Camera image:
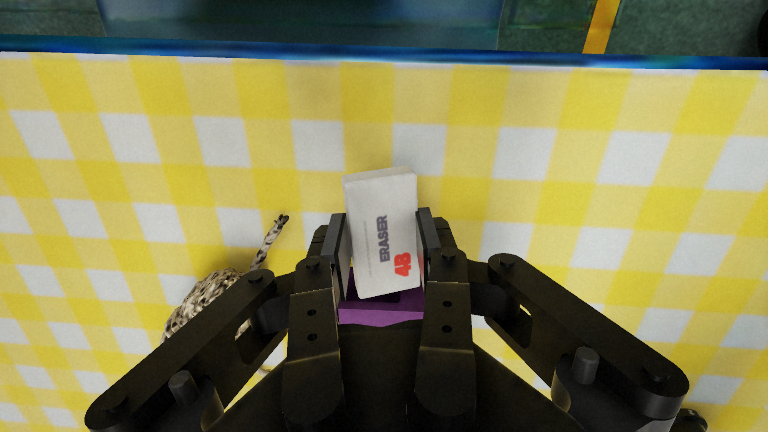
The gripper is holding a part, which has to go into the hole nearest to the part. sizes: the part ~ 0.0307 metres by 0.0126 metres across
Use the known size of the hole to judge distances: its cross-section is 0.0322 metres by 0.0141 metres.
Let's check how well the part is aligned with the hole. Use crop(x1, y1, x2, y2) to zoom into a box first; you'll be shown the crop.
crop(290, 140, 520, 370)
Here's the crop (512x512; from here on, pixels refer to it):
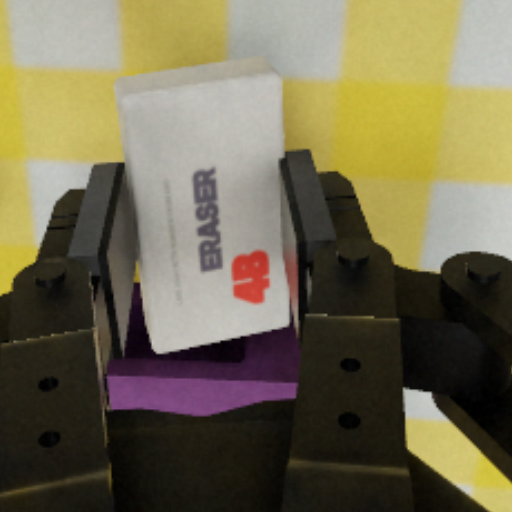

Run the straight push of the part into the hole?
No. Tilt the part's rear end 22° closer to the camera, pivoting on its leading end. Roll it 19° clockwise, as seen from its rear end. Move the part 9 mm left and 3 mm farther from the camera. Then guide it straight in.

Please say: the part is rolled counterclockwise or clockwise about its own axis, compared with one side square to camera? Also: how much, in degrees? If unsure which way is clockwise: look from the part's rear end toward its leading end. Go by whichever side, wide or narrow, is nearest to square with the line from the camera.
11° counterclockwise

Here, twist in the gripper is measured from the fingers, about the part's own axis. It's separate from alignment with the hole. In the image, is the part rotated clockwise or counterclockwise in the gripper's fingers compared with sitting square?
counterclockwise

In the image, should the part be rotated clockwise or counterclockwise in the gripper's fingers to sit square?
clockwise
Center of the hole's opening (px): (176, 332)
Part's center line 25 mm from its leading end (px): (209, 229)
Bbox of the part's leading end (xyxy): [144, 296, 292, 358]
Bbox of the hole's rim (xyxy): [102, 303, 247, 363]
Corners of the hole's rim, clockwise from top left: (111, 303), (247, 308), (245, 363), (102, 357)
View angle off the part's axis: 53°
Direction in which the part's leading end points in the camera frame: [0.07, 0.89, 0.44]
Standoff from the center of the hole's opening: 5 mm
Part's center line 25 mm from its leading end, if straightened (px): (211, 261)
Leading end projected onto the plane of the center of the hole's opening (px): (218, 338)
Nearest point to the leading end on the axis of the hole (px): (174, 320)
